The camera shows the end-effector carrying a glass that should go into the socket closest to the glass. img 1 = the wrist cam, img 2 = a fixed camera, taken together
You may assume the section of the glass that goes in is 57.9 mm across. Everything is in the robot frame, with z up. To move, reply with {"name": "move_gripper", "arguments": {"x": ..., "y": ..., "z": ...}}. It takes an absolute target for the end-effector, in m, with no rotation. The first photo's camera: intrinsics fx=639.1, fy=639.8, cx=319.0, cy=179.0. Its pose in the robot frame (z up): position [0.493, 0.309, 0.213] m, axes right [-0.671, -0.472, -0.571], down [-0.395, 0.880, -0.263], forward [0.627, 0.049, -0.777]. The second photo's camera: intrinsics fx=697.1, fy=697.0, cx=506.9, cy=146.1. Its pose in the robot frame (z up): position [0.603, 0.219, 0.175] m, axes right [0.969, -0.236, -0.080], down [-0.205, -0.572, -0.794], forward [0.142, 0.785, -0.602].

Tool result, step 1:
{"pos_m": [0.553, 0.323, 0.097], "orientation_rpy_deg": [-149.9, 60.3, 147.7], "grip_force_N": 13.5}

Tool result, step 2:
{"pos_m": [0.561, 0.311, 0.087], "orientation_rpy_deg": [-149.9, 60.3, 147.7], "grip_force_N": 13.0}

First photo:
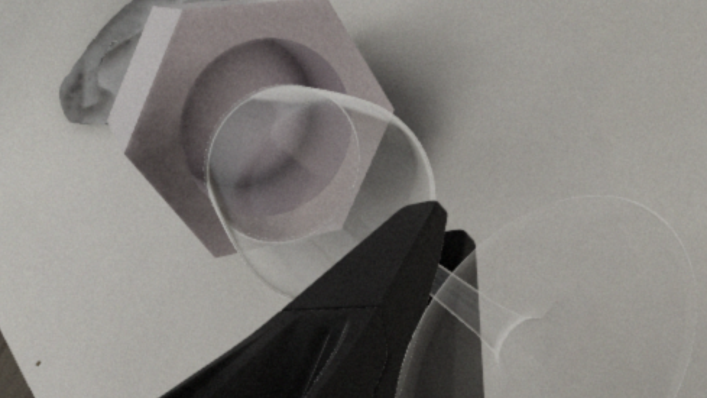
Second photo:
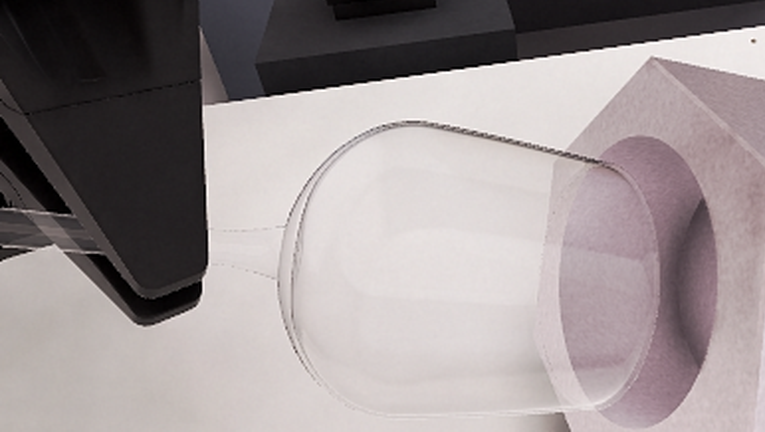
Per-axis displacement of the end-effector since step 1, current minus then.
[0.008, -0.012, -0.010]
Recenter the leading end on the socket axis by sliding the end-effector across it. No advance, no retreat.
{"name": "move_gripper", "arguments": {"x": 0.565, "y": 0.303, "z": 0.096}}
